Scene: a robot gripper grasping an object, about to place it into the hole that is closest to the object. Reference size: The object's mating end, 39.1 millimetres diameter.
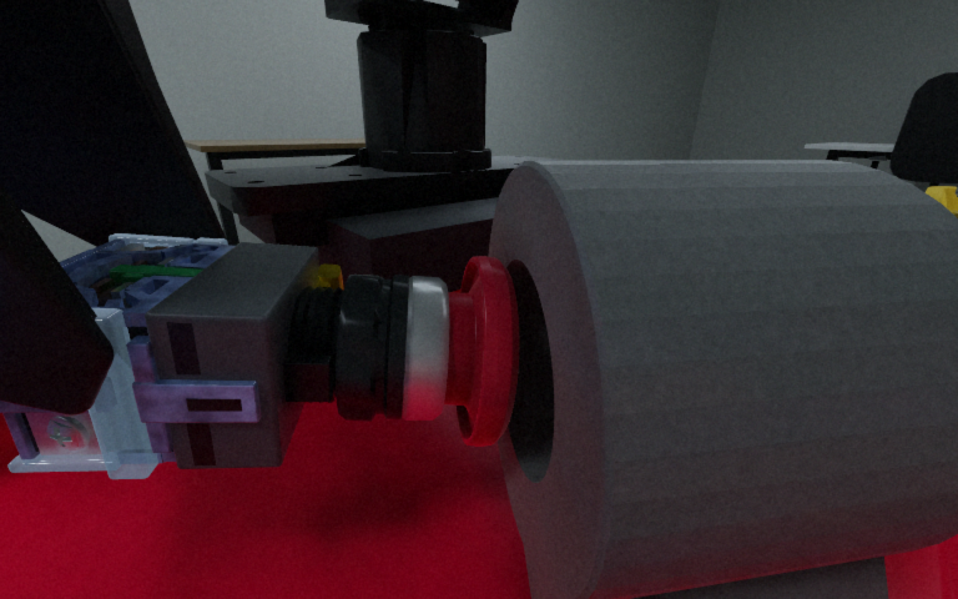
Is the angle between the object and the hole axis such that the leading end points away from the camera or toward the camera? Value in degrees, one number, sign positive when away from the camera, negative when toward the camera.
3

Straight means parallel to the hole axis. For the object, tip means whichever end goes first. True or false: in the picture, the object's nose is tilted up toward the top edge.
False

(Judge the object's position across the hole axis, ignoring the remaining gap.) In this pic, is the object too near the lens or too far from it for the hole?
Too far

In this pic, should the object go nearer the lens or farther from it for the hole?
Nearer

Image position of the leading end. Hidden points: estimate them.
[503, 349]

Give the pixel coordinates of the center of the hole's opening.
[519, 366]

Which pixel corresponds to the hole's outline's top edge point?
[510, 262]

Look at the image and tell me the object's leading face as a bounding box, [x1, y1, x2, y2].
[486, 267, 527, 435]

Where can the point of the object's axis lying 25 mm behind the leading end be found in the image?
[384, 345]

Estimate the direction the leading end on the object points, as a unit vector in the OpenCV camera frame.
[0.98, 0.05, 0.18]

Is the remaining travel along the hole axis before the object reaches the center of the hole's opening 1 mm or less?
Yes

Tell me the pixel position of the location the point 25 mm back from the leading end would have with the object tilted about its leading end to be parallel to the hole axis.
[384, 357]

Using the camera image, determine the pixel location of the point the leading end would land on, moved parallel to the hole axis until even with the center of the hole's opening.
[507, 349]

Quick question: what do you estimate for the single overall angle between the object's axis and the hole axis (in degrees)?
6
